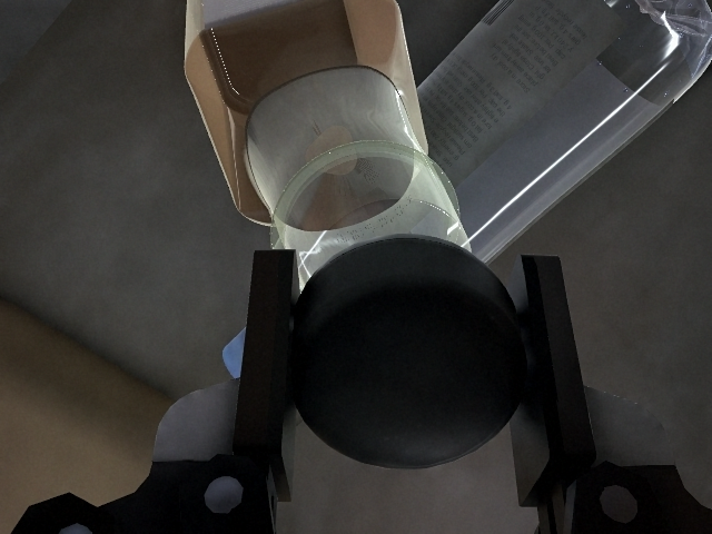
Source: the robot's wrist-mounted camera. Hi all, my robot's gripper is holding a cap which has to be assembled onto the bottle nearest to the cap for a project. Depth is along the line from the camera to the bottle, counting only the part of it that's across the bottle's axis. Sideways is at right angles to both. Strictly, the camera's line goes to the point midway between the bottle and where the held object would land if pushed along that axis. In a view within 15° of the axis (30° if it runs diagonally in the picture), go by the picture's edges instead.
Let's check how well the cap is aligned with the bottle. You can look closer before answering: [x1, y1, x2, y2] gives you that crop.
[210, 120, 570, 480]
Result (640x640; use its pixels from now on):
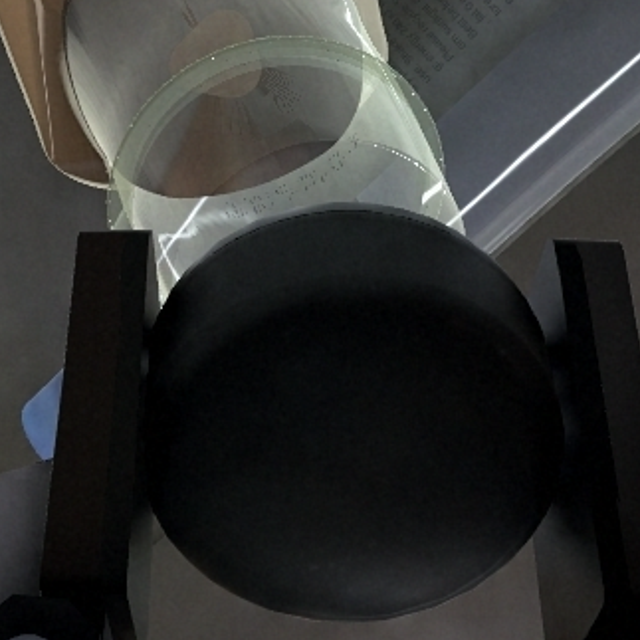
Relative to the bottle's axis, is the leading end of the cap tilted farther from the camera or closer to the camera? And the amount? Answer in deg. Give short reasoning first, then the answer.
Leading end at (342,376)
10 mm back along its center line: (348,434)
If it were straight, that would be at (368,438)
The difference has a component of 10.1 px closer to the camera
At about 8.05 px/mm, that's 10.1 / 8.05 = 1.3 mm
Its back end leans asin(1.3 / 10) = 7° that way, so its leading end points farther from the camera
=> farther, 7 degrees
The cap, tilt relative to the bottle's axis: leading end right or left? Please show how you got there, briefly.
Leading end at (342,376)
10 mm back along its center line: (348,434)
If it were straight, that would be at (368,438)
The difference has a component of 17.1 px left
At about 10.63 px/mm, that's 17.1 / 10.63 = 1.6 mm
Its back end leans asin(1.6 / 10) = 9° that way, so its leading end points right
=> right
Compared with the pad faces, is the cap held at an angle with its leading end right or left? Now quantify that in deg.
0 degrees
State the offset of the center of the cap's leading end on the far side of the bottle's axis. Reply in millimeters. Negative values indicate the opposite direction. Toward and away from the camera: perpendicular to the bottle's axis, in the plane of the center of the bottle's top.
8.1
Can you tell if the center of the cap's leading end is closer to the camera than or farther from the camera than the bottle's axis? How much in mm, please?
farther, 8.1 mm
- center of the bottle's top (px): (323,280)
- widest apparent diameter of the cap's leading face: 394 px
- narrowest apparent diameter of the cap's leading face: 329 px
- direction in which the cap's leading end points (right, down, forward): [0.00, -0.46, 0.89]
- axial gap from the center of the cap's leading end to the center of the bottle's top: 5.3 mm
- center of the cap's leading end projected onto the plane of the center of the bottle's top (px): (329,347)
